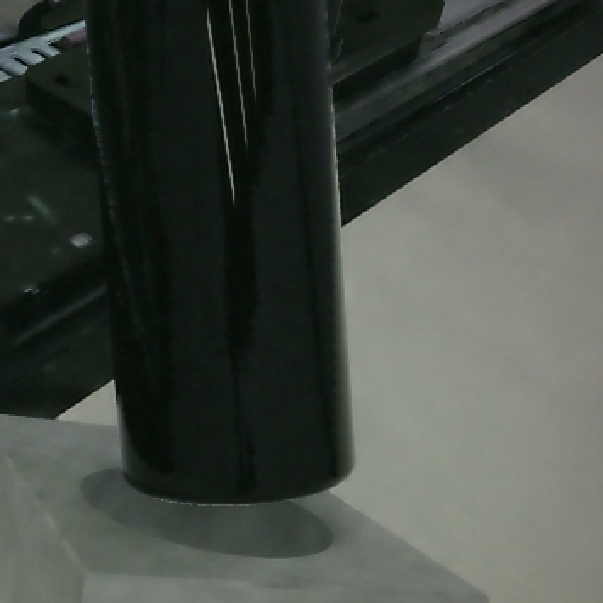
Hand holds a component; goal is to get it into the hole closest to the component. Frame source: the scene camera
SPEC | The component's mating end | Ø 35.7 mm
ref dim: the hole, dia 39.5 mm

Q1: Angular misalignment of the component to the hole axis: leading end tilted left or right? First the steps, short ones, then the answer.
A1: Leading end at (237, 477)
50 mm back along its center line: (213, 150)
If it were straight, that would be at (299, 153)
The difference has a component of 84.9 px left
At about 6.77 px/mm, that's 84.9 / 6.77 = 12.5 mm
Its back end leans asin(12.5 / 50) = 14° that way, so its leading end points right
Answer: Right
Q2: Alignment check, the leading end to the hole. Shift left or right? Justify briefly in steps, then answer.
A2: Leading end at (237, 477), hole at (204, 507)
Gap along the axis ≈ 5.8 mm
Pushed straight in, it lands at (230, 513)
Its miss has a component of 26.8 px right
Scale that way ≈ 6.56 px/mm
Offset = 26.8 / 6.56 = 4.1 mm
Answer: Left
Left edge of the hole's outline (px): (81, 480)
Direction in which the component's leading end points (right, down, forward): [0.08, 0.99, 0.07]
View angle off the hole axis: 74 deg
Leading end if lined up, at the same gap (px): (211, 471)
